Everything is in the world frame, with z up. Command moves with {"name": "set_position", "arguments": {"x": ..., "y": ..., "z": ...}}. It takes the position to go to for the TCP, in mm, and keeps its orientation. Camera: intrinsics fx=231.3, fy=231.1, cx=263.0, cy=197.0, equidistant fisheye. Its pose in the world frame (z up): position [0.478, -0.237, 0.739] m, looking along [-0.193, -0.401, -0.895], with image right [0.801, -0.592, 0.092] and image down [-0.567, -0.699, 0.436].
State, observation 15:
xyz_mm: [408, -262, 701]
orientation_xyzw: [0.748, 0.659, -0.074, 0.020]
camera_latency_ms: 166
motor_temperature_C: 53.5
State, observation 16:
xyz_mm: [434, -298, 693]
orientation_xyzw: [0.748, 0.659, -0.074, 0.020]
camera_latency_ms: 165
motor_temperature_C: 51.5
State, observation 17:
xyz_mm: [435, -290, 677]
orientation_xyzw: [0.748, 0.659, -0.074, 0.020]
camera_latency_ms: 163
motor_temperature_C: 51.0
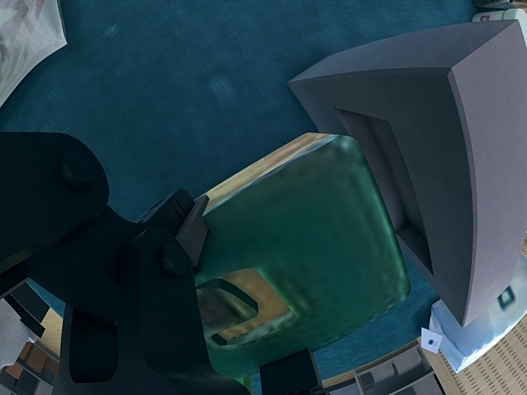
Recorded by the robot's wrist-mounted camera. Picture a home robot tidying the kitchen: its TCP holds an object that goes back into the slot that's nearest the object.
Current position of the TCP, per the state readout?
[435, -290, 677]

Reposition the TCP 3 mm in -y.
{"name": "set_position", "arguments": {"x": 435, "y": -293, "z": 677}}

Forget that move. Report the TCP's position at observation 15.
[408, -262, 701]
